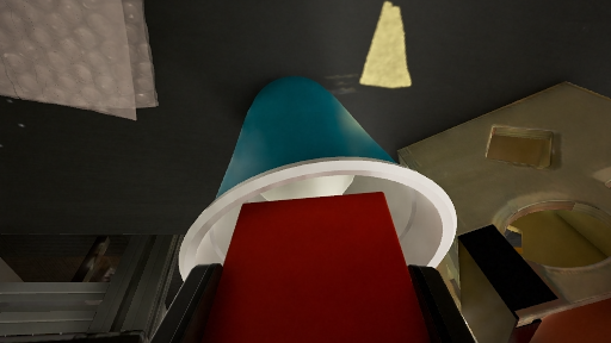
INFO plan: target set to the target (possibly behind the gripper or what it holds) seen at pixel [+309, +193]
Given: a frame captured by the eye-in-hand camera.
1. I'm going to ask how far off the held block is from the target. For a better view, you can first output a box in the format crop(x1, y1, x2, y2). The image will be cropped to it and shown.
crop(180, 3, 520, 343)
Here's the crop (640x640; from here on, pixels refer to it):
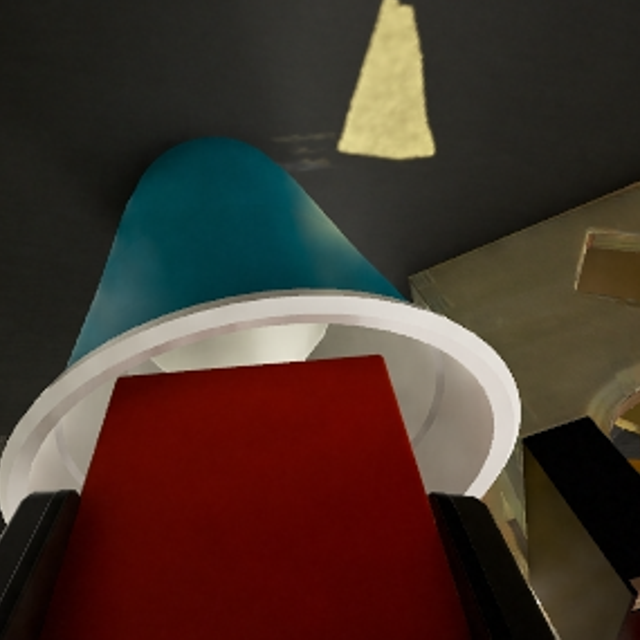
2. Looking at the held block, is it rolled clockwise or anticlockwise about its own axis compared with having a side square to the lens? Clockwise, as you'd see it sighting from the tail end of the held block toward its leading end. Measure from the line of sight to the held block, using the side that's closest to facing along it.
anticlockwise
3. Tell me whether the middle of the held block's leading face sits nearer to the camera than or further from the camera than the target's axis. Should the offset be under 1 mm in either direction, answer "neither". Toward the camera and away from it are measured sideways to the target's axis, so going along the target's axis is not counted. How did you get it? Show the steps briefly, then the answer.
Leading end at [260, 446], target at [243, 357]
Gap along the axis ≈ 36.7 mm
Pushed straight on, it lands at [235, 322]
Its miss has a component of 35.7 px nearer to the camera
Scale that way ≈ 2.85 px/mm
Offset = 35.7 / 2.85 = 12.5 mm
Final answer: nearer
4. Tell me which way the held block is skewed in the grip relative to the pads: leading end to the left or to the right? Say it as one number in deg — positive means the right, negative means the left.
-1
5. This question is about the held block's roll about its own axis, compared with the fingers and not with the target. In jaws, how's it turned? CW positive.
-6°
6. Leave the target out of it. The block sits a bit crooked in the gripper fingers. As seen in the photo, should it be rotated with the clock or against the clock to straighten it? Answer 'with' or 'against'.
with
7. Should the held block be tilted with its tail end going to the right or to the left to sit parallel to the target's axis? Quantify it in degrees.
9 degrees right
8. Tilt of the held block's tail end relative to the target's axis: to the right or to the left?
left
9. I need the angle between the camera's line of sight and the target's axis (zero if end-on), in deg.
45
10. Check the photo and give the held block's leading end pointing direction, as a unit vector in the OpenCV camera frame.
[0.03, -0.62, 0.79]
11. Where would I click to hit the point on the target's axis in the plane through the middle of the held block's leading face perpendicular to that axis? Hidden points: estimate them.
[268, 481]
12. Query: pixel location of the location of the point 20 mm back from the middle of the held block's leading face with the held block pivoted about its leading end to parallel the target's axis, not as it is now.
[282, 552]
